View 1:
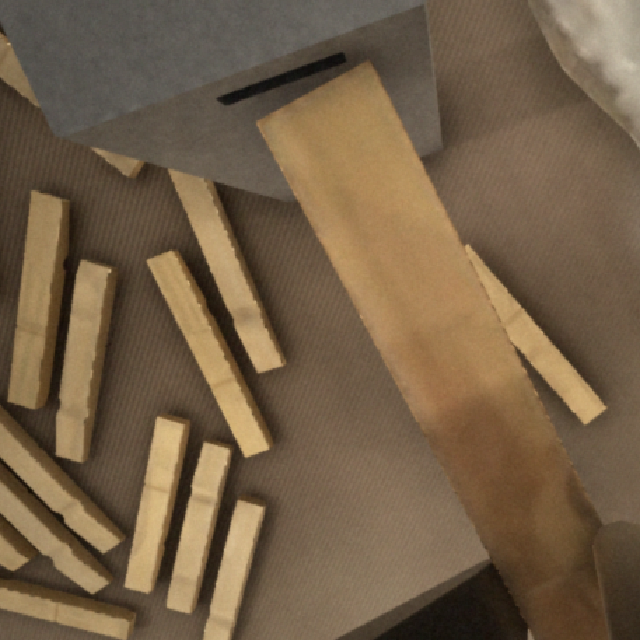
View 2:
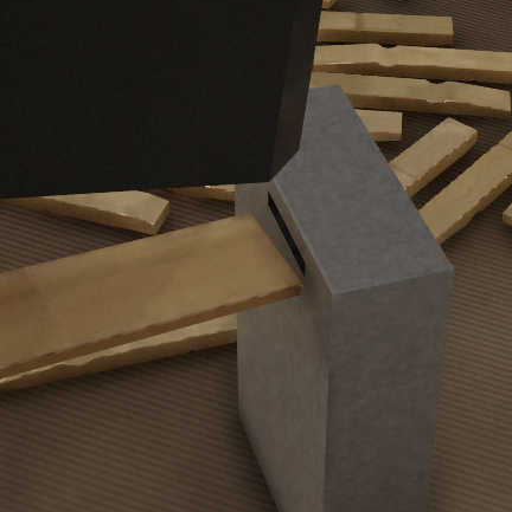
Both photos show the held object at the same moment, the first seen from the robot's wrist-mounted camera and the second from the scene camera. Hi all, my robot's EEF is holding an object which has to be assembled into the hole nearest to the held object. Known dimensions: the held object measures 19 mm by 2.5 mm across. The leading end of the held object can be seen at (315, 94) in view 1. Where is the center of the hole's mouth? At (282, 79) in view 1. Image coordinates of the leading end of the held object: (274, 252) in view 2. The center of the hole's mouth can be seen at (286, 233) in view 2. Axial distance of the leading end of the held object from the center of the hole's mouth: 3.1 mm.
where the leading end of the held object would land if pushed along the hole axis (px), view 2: (293, 249)
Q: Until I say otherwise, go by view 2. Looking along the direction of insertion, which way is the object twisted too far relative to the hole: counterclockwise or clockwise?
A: clockwise
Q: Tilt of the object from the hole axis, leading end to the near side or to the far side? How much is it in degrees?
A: far side, 10°
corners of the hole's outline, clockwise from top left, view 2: (268, 190), (305, 263), (305, 277), (268, 204)
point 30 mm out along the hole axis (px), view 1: (354, 278)
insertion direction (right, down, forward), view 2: [0.92, -0.19, 0.35]
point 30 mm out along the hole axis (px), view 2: (102, 268)
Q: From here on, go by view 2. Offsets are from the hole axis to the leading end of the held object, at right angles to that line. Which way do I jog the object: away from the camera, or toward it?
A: away
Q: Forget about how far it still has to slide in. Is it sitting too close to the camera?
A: Yes
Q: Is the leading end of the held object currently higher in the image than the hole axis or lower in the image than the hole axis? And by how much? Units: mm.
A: lower, 2.8 mm
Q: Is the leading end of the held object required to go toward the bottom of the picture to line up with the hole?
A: no
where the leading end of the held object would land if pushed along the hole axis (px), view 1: (307, 72)
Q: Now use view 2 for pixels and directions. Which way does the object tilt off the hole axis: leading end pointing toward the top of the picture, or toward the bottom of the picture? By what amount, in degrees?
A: up, 3°
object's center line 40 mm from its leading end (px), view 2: (32, 316)
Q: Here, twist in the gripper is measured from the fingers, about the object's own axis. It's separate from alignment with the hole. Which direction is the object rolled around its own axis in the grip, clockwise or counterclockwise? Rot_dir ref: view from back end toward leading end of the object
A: clockwise
